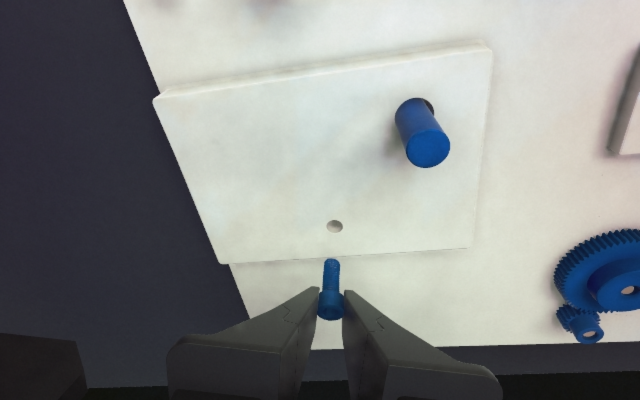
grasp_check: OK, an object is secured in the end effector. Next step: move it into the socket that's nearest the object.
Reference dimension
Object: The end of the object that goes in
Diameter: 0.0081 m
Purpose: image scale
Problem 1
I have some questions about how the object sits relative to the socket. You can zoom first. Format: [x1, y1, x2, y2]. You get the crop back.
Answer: [290, 200, 420, 330]
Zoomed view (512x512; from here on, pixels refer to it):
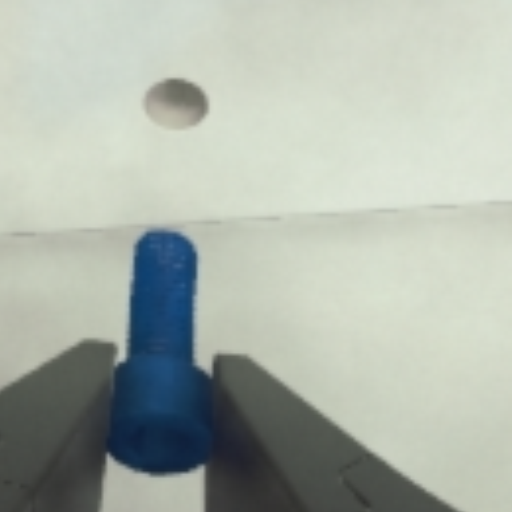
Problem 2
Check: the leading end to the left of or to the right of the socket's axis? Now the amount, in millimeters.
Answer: 0 mm
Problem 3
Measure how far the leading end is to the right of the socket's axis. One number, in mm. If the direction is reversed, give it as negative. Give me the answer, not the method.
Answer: 0
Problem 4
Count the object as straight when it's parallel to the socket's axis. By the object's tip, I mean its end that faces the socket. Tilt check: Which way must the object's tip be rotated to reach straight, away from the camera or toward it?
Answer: The tip must be rotated 5.5° away from the camera.
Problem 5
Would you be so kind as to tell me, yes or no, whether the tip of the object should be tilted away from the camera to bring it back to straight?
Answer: Yes
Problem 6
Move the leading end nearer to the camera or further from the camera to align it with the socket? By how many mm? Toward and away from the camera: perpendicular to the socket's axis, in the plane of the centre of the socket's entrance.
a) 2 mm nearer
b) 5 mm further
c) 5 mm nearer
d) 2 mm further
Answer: a
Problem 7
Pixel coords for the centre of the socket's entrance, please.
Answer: (175, 105)
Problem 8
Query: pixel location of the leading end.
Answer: (166, 250)
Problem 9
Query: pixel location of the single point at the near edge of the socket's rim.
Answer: (177, 80)
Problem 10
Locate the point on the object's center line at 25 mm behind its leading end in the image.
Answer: (160, 422)
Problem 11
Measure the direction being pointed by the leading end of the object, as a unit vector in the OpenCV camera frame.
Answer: [0.06, -0.63, 0.78]
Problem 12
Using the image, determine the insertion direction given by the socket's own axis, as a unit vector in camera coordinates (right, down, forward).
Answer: [0.07, -0.55, 0.83]
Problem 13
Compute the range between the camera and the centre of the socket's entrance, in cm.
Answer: 19.2 cm
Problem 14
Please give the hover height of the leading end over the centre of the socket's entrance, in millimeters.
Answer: 28 mm
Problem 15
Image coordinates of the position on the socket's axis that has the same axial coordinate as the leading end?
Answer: (167, 240)
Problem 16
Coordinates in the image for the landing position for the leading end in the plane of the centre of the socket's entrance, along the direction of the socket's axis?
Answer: (174, 115)
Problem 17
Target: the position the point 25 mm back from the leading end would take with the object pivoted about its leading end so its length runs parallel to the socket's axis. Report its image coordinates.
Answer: (156, 409)
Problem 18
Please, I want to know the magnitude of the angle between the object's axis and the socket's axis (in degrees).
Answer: 5.6°
